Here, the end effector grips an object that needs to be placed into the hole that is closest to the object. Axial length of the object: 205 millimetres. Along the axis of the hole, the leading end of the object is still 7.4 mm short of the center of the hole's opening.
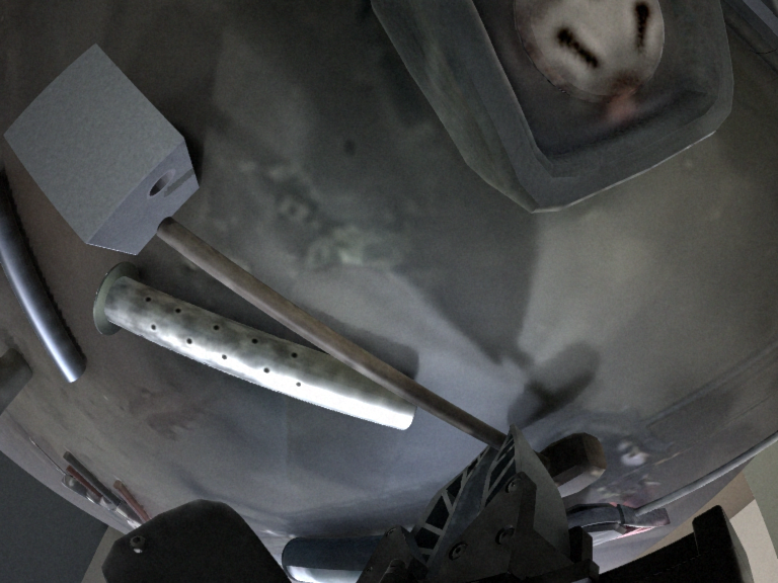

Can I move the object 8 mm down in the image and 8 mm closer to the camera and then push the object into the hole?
No. That move goes the wrong way. Swing the object's tail end 9° down in the image and 5° farther from the camera, pivoting on its leading end. Move the object 8 mm up in the image and 8 mm closer to the camera. Then guide it straight in.
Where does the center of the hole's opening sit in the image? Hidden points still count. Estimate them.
[161, 183]
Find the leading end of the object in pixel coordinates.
[162, 224]
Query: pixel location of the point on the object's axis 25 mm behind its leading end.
[225, 269]
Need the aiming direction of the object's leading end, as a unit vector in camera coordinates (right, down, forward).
[-0.79, -0.54, -0.28]
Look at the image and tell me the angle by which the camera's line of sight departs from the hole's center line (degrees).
72
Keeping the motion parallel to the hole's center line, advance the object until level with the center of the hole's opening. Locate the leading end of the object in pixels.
[147, 208]
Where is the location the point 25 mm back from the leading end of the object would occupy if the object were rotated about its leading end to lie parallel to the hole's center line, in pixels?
[217, 280]
